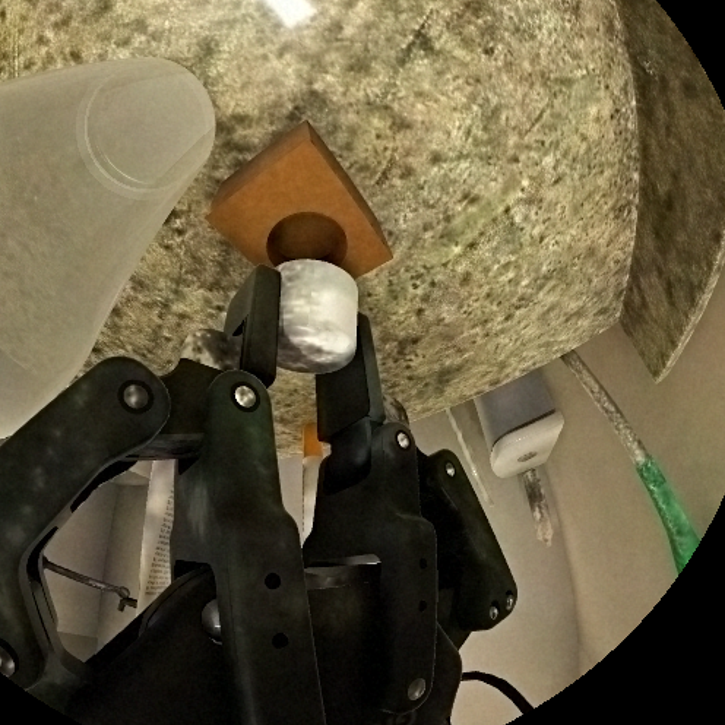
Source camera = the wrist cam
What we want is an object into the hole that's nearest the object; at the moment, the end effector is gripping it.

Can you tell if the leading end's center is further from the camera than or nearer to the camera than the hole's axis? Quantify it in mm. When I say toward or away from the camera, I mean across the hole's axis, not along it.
3.8 mm nearer
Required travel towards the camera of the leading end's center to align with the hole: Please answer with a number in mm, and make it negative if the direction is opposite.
-3.8
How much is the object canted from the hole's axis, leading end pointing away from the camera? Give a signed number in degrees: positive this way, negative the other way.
-12
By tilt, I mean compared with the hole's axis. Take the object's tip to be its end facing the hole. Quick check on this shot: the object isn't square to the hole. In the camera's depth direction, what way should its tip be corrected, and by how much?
Away from the camera, 12°
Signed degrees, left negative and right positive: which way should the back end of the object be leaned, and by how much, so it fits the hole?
+9°
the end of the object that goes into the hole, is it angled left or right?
right
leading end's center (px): (311, 291)
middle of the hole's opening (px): (307, 247)
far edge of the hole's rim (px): (309, 279)
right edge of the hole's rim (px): (347, 245)
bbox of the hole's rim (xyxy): [266, 211, 347, 279]
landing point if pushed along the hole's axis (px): (307, 239)
